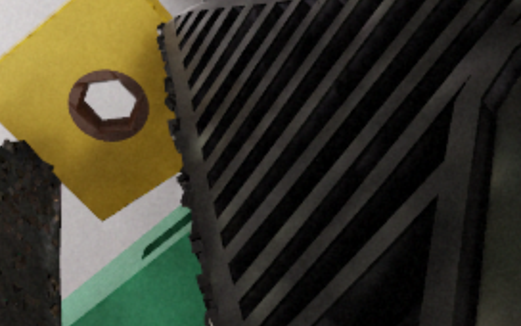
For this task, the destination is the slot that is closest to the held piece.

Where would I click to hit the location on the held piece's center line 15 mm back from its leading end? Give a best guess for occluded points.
[105, 95]
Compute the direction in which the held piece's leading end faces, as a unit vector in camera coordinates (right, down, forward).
[0.65, 0.69, 0.31]
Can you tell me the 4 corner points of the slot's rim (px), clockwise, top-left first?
[144, 248], [280, 139], [281, 149], [140, 261]
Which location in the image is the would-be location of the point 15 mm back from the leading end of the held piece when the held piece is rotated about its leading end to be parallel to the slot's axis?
[102, 94]
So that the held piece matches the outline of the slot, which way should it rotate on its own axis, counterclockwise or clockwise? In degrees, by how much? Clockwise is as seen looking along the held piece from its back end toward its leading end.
6 degrees counterclockwise
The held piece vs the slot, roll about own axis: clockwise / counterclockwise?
clockwise
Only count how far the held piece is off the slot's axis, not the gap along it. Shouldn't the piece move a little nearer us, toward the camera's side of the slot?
No
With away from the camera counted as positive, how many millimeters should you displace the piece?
7 mm
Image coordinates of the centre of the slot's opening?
[209, 201]
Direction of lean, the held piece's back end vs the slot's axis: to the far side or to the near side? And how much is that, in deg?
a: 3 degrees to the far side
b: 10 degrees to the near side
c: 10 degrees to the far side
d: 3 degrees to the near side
b
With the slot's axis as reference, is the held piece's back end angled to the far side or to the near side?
near side
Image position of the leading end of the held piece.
[175, 169]
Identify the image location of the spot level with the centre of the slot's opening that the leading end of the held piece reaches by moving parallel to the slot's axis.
[217, 212]
